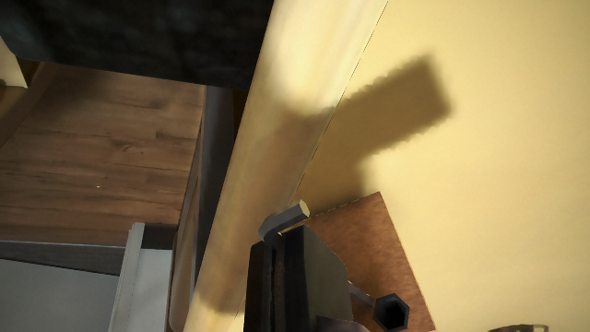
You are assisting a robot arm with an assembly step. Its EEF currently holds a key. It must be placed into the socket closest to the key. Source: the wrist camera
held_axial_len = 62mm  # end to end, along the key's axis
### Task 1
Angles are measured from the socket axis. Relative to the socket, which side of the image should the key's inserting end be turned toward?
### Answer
Left
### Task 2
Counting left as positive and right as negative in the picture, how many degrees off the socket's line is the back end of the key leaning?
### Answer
9°
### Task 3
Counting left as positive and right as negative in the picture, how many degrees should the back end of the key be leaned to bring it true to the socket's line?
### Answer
-9°
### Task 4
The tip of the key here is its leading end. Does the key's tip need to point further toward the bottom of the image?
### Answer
Yes
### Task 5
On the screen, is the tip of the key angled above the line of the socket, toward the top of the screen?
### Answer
Yes
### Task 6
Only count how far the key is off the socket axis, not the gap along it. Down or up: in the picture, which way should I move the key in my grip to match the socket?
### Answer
down
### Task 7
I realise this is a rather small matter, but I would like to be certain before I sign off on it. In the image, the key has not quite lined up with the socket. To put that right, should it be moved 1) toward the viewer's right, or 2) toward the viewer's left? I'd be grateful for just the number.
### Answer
1
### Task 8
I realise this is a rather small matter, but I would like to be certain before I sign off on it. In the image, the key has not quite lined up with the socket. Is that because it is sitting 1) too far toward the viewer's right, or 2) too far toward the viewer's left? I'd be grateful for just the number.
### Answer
2
